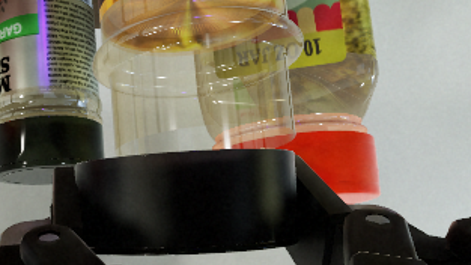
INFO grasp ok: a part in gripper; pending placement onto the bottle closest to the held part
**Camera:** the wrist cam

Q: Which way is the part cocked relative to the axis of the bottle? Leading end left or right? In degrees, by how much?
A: right, 2 degrees

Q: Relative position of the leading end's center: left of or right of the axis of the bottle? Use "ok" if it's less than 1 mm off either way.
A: left

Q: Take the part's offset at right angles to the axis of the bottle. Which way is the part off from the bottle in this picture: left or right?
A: left

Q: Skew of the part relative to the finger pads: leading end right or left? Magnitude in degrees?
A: 0 degrees

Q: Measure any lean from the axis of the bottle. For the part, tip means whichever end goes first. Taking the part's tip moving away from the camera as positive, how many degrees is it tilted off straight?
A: -7°
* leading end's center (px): (181, 159)
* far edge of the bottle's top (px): (196, 99)
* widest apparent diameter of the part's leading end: 219 px
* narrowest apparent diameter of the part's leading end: 15 px
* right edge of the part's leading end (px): (292, 152)
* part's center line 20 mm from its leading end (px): (185, 237)
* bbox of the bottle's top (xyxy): [98, 31, 298, 100]
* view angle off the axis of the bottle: 72 degrees
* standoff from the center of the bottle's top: 24.0 mm
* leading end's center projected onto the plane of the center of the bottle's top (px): (173, 71)
